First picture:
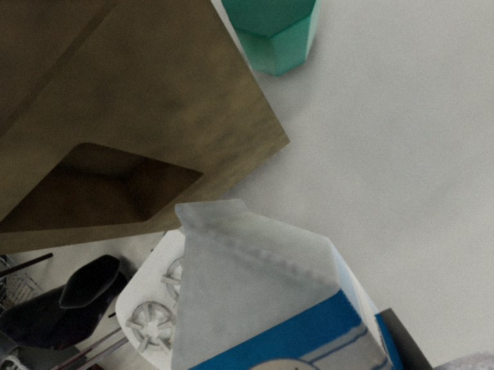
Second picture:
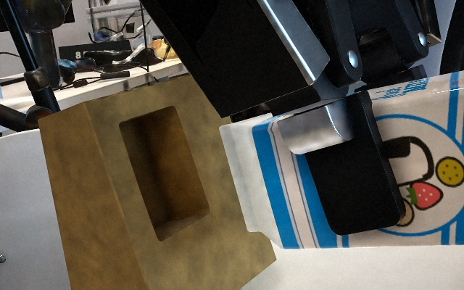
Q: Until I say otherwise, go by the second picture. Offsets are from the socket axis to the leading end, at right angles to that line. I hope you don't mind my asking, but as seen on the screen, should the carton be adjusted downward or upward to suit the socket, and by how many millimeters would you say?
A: Upward, 8.7 mm
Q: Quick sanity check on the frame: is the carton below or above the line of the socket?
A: Below
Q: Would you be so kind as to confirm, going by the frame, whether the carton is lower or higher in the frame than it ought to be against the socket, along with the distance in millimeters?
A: Lower, 8.7 mm
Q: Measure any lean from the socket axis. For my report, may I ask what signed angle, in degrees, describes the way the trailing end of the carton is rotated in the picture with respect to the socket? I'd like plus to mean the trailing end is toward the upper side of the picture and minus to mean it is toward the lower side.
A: -4°
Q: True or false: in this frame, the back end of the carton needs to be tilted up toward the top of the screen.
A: True
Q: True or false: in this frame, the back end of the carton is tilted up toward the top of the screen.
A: False
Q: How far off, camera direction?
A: 18.9 mm too far from the camera.
